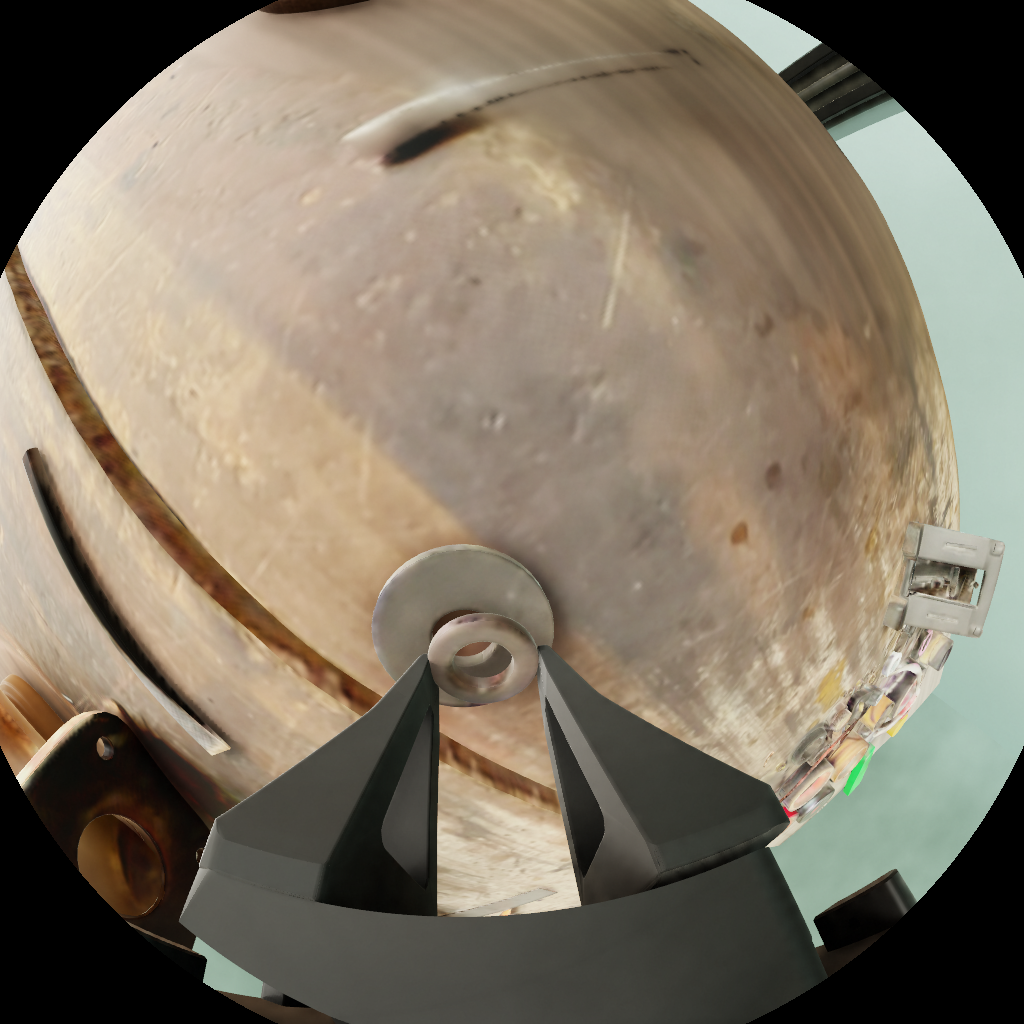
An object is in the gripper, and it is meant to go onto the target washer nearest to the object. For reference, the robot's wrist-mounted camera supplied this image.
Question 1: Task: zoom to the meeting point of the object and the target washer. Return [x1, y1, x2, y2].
[320, 460, 690, 830]
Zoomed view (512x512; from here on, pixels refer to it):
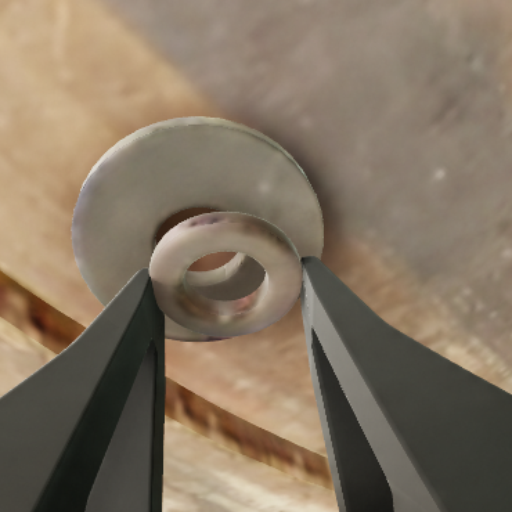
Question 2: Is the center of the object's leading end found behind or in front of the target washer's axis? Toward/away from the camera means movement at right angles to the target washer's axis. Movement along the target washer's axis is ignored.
Behind
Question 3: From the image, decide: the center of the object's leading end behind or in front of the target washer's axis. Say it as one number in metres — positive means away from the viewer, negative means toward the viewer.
+0.0011
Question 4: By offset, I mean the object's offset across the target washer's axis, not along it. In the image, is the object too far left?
No
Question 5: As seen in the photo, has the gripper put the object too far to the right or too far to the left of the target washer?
It has put it too far to the right.
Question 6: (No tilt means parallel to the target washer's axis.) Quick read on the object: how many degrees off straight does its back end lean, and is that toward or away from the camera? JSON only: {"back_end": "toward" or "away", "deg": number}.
{"back_end": "away", "deg": 6.3}
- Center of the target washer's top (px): (199, 248)
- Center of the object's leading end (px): (225, 271)
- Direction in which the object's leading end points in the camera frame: [-0.09, -0.36, 0.93]
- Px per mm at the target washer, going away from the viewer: 3.9
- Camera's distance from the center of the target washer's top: 11.5 cm
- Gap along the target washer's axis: 0.0076 m
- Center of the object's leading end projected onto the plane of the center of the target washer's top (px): (222, 250)
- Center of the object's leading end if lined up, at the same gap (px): (201, 269)
